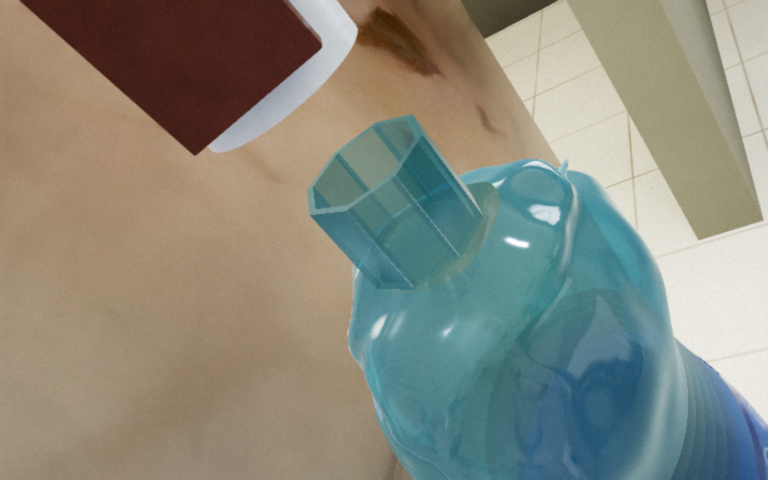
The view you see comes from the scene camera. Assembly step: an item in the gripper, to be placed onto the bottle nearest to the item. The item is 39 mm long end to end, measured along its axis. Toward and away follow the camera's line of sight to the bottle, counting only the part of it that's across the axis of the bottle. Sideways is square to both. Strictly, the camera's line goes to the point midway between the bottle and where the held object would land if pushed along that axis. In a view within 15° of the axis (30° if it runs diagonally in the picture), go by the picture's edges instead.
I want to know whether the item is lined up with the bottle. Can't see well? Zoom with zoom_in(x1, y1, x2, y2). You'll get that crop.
zoom_in(130, 0, 500, 370)
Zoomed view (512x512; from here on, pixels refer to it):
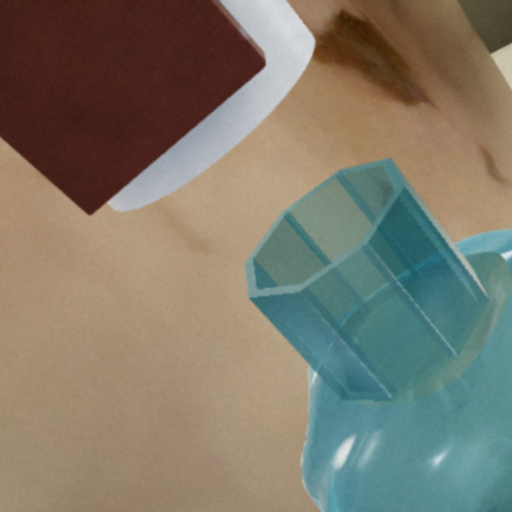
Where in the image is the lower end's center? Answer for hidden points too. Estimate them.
(209, 119)
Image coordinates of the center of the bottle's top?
(320, 226)
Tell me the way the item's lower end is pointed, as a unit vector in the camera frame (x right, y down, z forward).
[0.58, 0.66, 0.47]
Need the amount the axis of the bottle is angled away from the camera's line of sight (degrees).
66.9
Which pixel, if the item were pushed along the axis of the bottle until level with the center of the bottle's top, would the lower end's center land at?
(307, 236)
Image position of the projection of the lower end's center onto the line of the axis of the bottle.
(223, 108)
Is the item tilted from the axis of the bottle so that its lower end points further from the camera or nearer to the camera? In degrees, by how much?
0.5° nearer
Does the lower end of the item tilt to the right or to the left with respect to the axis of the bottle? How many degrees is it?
0.4° right
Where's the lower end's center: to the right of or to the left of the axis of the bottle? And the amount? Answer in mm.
2.1 mm left
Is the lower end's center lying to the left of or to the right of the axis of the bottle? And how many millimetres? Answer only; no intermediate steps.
2.1 mm left
